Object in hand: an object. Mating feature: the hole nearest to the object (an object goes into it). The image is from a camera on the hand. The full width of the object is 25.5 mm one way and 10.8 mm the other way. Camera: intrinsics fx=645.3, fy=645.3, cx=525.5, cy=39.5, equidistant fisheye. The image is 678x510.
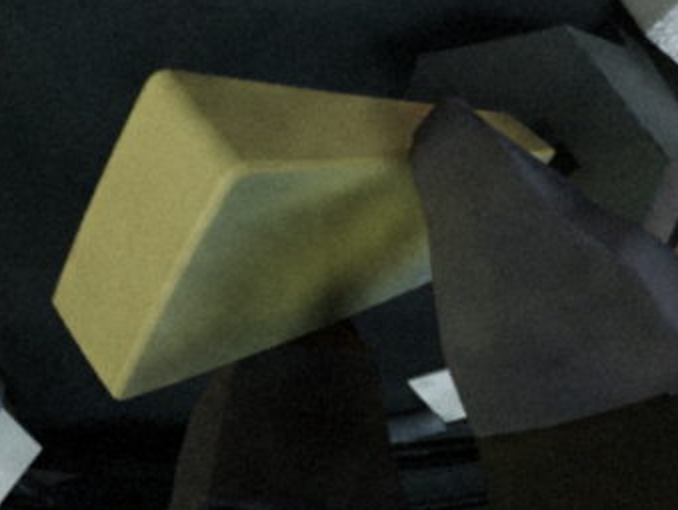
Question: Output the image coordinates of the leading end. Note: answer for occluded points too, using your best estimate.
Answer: [491, 188]
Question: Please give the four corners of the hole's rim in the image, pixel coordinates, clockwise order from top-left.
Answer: [435, 197], [539, 110], [581, 166], [472, 251]
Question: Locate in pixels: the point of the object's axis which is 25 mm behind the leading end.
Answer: [428, 201]
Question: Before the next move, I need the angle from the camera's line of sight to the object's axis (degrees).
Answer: 21 deg
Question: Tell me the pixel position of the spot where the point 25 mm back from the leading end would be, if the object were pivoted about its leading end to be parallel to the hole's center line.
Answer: [412, 206]
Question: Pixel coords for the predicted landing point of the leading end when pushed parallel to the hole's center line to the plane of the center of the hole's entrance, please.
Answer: [505, 185]
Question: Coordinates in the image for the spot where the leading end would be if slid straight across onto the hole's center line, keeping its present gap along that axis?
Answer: [490, 186]
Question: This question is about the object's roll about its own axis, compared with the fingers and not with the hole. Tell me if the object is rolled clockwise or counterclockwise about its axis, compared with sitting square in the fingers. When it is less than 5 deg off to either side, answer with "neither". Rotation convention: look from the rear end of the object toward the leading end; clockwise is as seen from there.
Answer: counterclockwise
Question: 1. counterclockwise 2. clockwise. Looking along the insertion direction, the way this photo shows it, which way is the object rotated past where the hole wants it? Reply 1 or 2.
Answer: 1
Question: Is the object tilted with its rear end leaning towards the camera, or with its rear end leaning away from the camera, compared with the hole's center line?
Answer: towards
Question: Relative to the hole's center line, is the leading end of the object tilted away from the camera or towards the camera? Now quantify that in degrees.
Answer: away, 6 deg
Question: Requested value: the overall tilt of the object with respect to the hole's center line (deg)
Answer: 6 deg
